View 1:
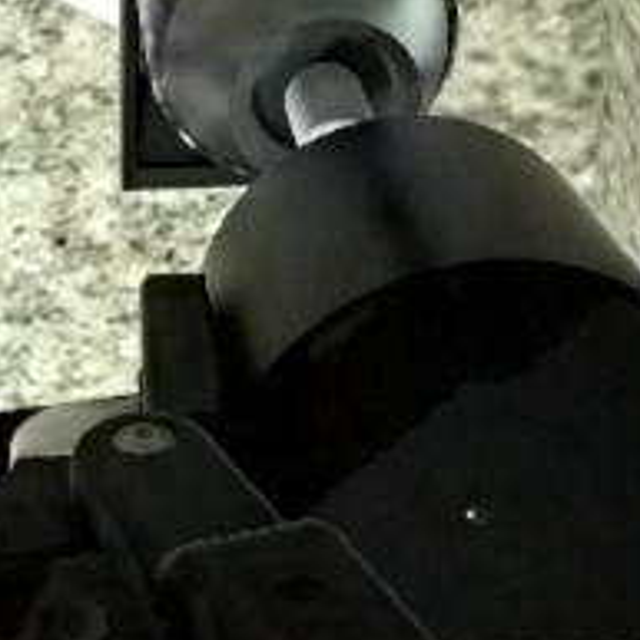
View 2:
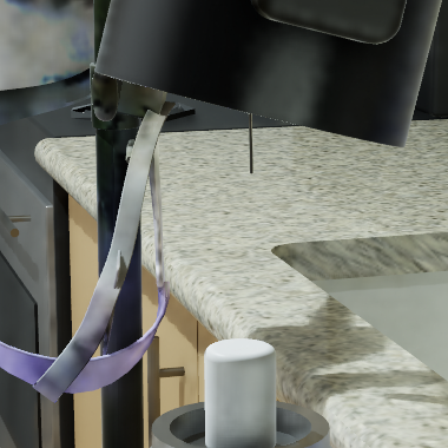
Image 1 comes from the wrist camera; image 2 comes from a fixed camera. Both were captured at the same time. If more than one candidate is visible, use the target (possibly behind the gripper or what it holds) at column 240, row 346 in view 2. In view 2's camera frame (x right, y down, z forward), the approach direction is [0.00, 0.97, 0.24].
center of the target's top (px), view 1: (344, 154)
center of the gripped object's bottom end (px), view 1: (403, 314)
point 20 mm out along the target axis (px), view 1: (374, 233)
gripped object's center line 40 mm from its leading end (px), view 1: (468, 474)
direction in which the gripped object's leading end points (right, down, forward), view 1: [-0.04, -0.20, 0.98]
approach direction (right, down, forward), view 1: [-0.11, -0.44, 0.89]
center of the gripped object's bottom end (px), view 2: (249, 110)
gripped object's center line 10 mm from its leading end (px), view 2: (264, 49)
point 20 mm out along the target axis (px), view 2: (240, 229)
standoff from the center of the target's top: 39 mm
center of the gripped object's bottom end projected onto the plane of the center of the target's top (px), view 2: (249, 345)
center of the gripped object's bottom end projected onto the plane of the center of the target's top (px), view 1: (341, 145)

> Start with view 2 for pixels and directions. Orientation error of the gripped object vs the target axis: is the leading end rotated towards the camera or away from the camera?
towards

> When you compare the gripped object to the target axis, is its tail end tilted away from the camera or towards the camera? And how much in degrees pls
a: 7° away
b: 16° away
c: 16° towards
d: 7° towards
a

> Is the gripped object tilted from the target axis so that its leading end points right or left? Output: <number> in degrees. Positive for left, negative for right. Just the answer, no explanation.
14

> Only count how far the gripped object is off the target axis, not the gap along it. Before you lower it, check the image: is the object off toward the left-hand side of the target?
No

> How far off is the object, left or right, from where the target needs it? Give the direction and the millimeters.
1 mm right

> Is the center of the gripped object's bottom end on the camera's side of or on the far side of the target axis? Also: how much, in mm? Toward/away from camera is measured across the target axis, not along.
far side, 1 mm

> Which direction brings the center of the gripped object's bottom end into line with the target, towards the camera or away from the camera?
towards
